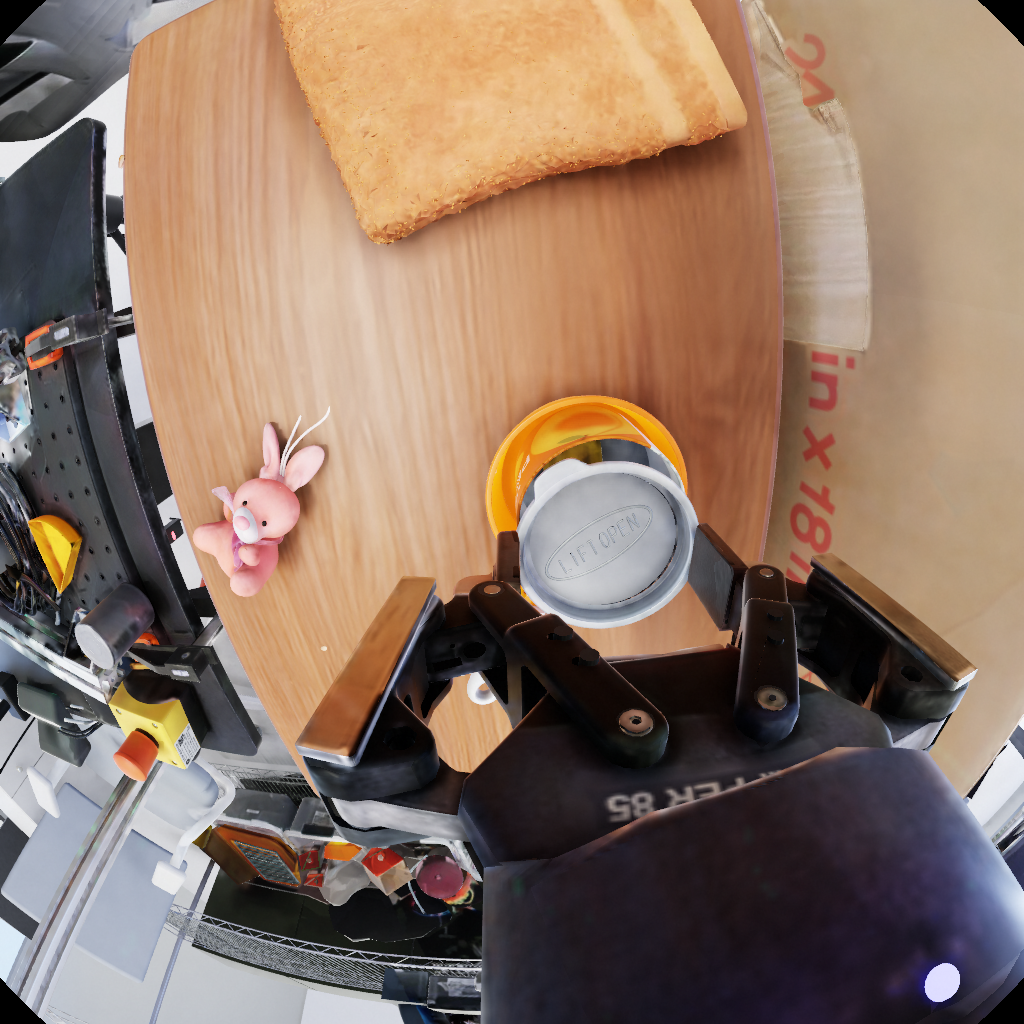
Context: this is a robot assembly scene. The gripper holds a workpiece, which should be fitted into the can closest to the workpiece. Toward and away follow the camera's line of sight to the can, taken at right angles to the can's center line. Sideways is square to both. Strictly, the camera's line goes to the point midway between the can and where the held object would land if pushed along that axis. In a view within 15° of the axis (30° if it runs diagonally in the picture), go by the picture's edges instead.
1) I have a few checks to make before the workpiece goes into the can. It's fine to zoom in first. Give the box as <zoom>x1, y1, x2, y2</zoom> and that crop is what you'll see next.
<zoom>430, 380, 770, 720</zoom>
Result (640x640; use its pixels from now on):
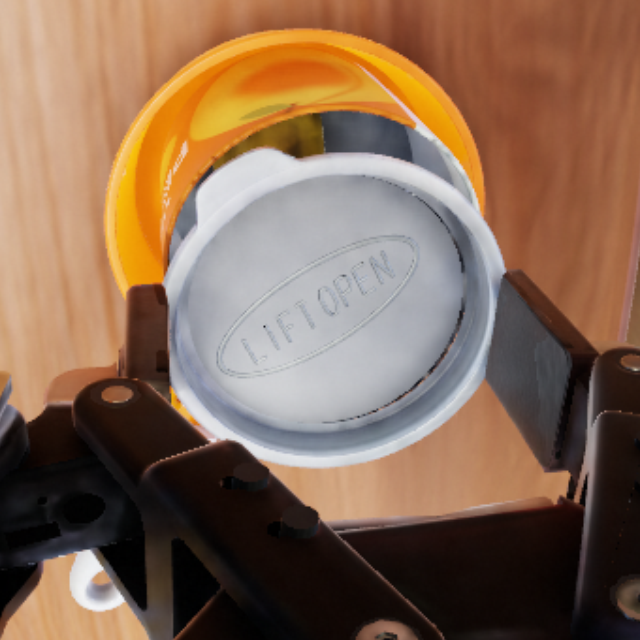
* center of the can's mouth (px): (328, 263)
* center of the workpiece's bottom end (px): (329, 304)
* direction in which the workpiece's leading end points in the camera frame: [-0.01, -0.42, 0.91]
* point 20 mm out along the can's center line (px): (348, 311)
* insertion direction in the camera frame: [-0.01, -0.40, 0.91]
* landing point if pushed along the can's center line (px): (324, 292)
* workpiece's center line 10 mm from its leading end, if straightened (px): (338, 329)

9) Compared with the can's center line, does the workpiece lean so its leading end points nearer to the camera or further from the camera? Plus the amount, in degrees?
nearer, 0.8°

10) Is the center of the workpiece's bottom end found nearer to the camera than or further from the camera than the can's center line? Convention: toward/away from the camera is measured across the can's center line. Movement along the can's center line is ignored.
further

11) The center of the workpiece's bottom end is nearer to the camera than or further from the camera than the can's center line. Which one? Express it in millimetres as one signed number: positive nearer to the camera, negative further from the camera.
-5.7
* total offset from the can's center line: 6.4 mm
